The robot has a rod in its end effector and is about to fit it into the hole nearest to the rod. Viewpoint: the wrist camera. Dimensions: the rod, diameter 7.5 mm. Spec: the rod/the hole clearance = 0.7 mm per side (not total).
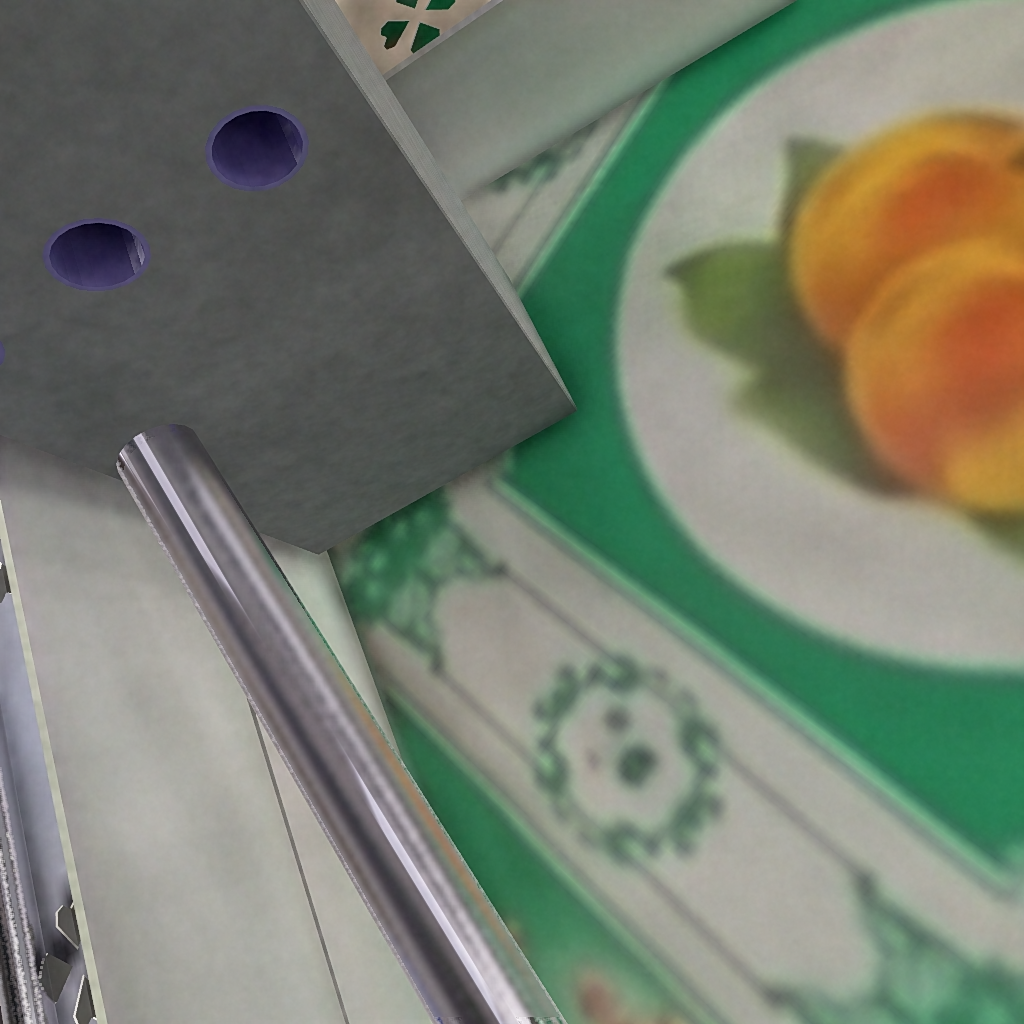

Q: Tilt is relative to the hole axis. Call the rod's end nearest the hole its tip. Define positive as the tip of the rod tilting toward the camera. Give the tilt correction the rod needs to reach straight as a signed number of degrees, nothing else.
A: 5.1
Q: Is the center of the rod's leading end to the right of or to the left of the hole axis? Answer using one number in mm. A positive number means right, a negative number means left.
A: +0.2
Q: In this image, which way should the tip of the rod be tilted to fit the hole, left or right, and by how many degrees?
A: Right, 11.3 degrees
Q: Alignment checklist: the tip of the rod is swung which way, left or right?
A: left
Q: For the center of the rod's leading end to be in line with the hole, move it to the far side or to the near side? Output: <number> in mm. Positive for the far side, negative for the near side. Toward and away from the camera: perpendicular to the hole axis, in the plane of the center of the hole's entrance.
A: +0.2
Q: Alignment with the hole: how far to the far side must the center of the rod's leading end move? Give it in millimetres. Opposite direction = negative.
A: +0.2
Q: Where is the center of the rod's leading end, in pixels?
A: (158, 453)
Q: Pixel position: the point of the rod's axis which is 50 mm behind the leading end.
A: (460, 957)
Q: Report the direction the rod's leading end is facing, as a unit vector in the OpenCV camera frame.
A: [-0.58, -0.74, 0.35]
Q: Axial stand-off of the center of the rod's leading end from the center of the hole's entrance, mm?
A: 24.6 mm
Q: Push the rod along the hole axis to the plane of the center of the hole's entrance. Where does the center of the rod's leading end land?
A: (99, 254)
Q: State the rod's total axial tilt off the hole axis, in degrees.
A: 12.4°
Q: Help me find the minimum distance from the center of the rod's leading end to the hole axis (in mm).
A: 0.3 mm
